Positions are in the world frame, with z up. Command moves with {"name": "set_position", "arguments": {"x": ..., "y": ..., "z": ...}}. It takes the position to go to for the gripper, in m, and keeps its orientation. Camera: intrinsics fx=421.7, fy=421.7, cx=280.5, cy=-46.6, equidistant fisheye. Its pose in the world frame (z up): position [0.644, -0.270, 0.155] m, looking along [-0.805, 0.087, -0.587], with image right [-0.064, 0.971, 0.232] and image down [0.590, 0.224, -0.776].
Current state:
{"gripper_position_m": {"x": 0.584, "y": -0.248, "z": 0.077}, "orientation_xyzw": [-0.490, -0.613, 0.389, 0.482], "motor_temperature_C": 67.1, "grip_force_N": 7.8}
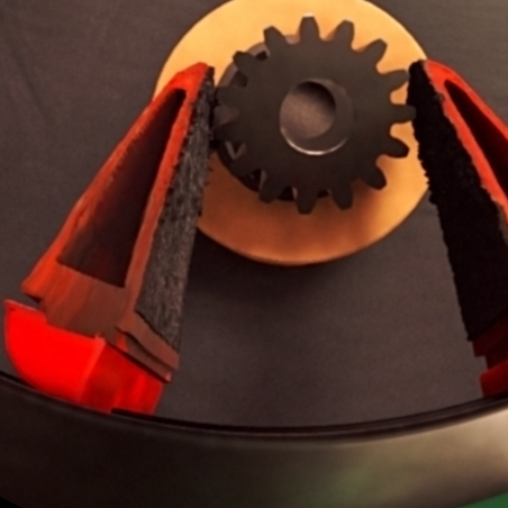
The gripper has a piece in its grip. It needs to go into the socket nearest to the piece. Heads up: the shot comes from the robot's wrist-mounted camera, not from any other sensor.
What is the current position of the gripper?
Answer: {"x": 0.584, "y": -0.248, "z": 0.077}
